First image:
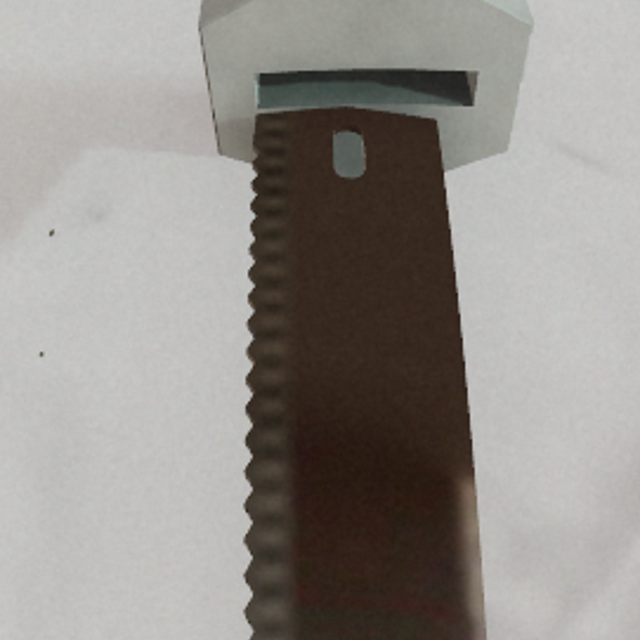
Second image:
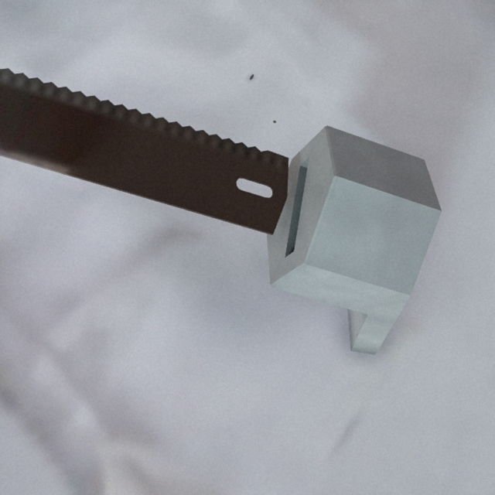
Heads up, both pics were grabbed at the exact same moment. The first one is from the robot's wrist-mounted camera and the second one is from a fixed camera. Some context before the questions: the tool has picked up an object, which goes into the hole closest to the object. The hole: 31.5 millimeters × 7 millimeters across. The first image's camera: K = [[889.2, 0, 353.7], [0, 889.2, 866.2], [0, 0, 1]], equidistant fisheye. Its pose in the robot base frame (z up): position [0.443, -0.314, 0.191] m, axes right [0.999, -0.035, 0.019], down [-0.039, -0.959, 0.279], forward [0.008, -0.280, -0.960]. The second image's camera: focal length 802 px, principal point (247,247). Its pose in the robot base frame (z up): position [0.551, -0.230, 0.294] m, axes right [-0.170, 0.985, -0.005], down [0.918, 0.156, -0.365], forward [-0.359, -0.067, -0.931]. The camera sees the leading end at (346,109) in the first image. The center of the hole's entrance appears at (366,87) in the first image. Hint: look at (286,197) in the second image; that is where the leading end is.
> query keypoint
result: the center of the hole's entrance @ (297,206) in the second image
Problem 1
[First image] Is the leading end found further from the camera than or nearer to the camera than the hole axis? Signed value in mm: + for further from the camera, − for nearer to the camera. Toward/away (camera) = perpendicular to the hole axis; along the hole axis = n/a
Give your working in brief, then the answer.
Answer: The first image: leading end at (346,109), hole at (366,87)
The second image: leading end at (286,197), hole at (297,206)
Let g be the gap along the axis, d the offset away from the first image's camera, and s the offset to the right in the first image
s ≈ -3.1 mm
In the first image it looks 3.4 mm out along the axis: 0.58 g + 0.81 d + 0.01 s = 3.4
In the second image it looks 3.9 mm out along the axis: 0.95 g + 0.27 d - 0.15 s = 3.9
Solving: g = 3.0 mm, d = 2.1 mm
Final answer: 2.1
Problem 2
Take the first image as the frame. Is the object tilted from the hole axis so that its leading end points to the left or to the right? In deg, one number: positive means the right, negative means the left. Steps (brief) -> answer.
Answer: Leading end at (346,109)
50 mm back along its center line: (357,373)
If it were straight, that would be at (362,361)
The difference has a component of 5.5 px to the left
At about 8.66 px/mm, that's 5.5 / 8.66 = 0.6 mm
Its tail end leans asin(0.6 / 50) = 1° that way, so its leading end points to the right
Final answer: 1
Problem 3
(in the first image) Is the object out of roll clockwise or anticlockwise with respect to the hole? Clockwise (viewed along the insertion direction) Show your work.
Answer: Across its leading end, its midline runs from (279,108) to (413,112)
Matched to the hole, that would run from (279,112) to (413,109)
So it's rolled about 4° clockwise
Final answer: Clockwise
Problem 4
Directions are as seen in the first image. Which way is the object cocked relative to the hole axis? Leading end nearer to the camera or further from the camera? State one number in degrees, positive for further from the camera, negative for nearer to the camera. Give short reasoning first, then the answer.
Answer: If it were straight, the object would be seen about 37° from end-on
It's seen about 40° from end-on
Its tail end leans 40 - 37 = 3° further from the camera, so its leading end points nearer to the camera
Final answer: -3
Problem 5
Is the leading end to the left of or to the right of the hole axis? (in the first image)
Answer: Left
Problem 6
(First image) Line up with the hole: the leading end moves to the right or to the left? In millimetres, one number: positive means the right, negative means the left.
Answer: 3.1
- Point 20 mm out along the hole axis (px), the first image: (373,167)
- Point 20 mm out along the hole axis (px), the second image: (236,187)
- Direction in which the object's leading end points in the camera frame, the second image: [0.94, 0.27, 0.22]
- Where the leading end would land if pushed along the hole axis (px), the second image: (295,200)
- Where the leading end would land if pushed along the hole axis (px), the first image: (345,98)
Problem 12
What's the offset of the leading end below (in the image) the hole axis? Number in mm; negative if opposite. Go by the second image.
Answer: -1.7
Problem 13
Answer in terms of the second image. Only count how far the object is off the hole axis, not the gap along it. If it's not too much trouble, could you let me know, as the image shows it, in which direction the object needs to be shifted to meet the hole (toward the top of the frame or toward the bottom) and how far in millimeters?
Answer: Toward the bottom of the frame, 1.7 mm
